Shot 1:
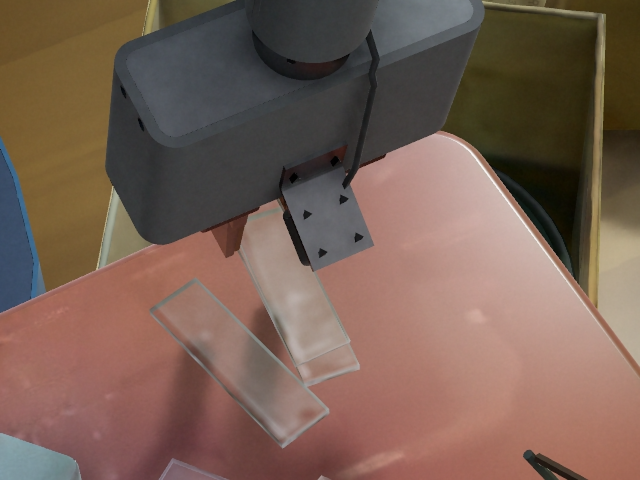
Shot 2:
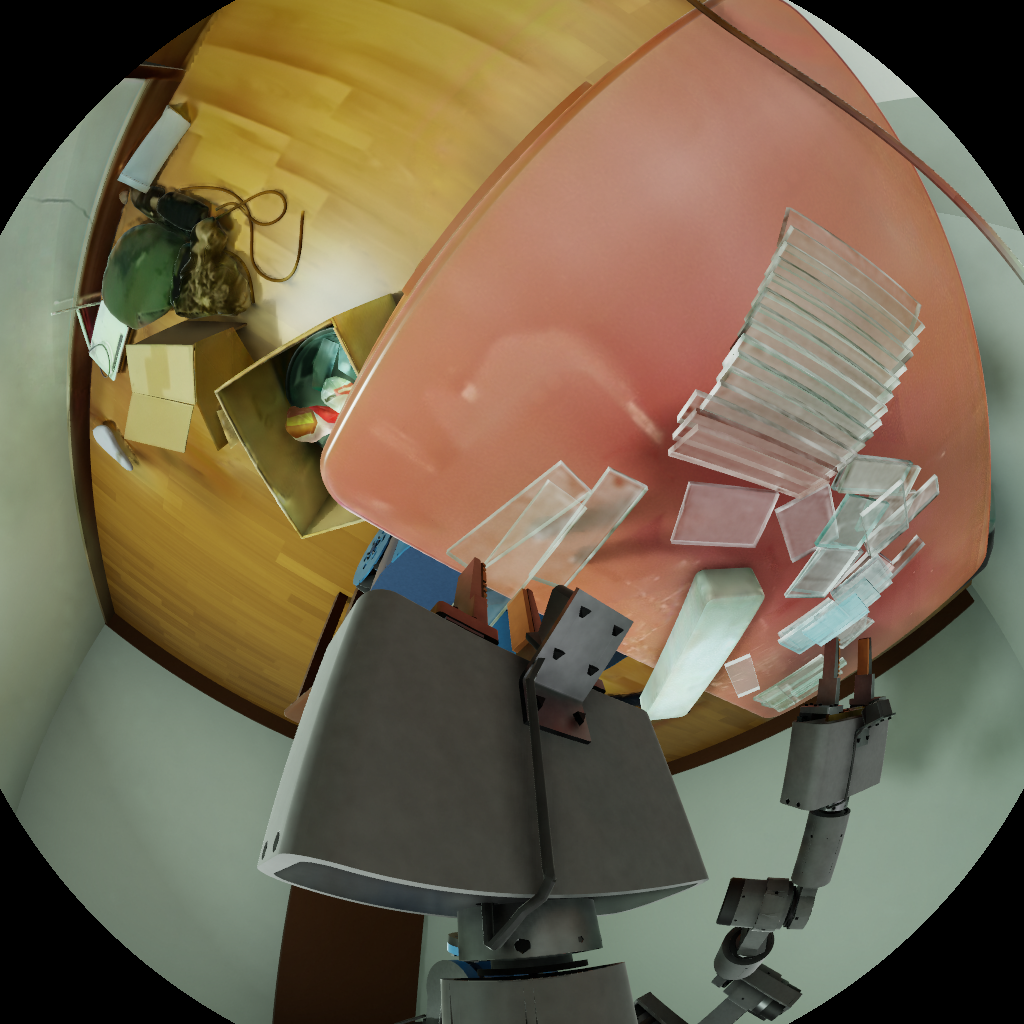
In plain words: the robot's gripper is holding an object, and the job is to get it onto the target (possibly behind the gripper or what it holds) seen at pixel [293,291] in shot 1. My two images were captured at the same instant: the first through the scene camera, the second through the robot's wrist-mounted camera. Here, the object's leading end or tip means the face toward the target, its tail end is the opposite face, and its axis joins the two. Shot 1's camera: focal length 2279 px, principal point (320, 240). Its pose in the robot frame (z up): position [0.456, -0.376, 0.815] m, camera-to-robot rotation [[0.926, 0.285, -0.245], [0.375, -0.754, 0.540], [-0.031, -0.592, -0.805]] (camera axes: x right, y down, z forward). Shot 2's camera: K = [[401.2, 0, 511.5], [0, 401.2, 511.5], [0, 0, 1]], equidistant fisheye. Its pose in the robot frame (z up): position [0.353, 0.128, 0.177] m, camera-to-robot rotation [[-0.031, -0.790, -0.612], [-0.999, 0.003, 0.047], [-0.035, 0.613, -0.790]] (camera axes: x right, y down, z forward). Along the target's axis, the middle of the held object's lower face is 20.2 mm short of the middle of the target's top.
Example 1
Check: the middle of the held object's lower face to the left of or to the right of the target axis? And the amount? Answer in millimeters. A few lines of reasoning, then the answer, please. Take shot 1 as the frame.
Leading end at (274, 259), target at (293, 291)
Gap along the axis ≈ 20.2 mm
Pushed straight on, it lands at (276, 286)
Its miss has a component of 16.7 px left
Scale that way ≈ 2.3 px/mm
Offset = 16.7 / 2.3 = 7.3 mm
So: Left, 7.3 mm
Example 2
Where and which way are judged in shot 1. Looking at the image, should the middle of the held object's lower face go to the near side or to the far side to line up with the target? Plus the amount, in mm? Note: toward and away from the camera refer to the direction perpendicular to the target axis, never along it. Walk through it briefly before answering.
Shot 1: leading end at (274, 259), target at (293, 291)
Shot 2: leading end at (513, 561), target at (513, 526)
Let g be the gap along the axis, d the offset away from shot 1's camera, and s the offset to the right in shot 1
s ≈ -7.3 mm
In shot 1 it looks 14.2 mm out along the axis: 0.58 g + 0.82 d + 0.01 s = 14.2
In shot 2 it looks 0.8 mm across the axis (right is positive): -0.87 d - 0.5 s = 0.8
Solving: g = 20.0 mm, d = 3.3 mm
So: Near side, 3.3 mm
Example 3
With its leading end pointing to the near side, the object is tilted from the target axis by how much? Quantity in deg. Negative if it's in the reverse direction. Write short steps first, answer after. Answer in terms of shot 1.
Leading end at (274, 259)
10 mm back along its center line: (278, 252)
If it were straight, that would be at (273, 245)
The difference has a component of 6.0 px to the near side
At about 1.9 px/mm, that's 6.0 / 1.9 = 3.2 mm
Its tail end leans asin(3.2 / 10) = 19° that way, so its leading end points to the far side
So: -19
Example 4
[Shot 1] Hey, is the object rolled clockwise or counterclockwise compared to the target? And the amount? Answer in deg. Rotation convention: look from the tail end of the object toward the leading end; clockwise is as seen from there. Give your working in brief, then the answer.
Across its leading end, its midline runs from (227, 165) to (322, 355)
Matched to the target, that would run from (239, 161) to (310, 360)
So it's rolled about 7° counterclockwise
So: Counterclockwise, 7°
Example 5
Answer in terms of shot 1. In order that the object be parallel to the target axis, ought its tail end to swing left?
Yes
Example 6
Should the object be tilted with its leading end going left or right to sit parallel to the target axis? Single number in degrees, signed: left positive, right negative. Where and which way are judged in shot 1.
-11
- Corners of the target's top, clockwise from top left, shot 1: (230, 222), (284, 204), (360, 364), (303, 384)
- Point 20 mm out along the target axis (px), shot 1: (291, 264)
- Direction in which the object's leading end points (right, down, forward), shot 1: [-0.18, 0.31, 0.93]
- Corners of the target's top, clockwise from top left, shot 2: (445, 553), (561, 463), (592, 493), (476, 575)
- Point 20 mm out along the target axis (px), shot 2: (512, 550)
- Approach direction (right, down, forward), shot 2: [0.03, -0.61, 0.79]
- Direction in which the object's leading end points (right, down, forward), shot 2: [-0.16, -0.33, 0.93]
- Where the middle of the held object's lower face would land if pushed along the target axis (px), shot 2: (514, 536)
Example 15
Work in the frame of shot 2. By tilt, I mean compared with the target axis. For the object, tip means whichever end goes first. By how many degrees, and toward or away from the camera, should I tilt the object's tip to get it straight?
19 degrees, toward the camera.
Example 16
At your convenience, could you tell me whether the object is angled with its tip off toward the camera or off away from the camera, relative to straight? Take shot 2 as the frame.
Away
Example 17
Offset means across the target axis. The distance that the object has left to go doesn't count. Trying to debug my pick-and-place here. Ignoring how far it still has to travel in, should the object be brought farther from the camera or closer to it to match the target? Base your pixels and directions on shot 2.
Closer
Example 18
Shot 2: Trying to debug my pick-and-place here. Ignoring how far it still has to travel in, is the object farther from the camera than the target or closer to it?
Farther
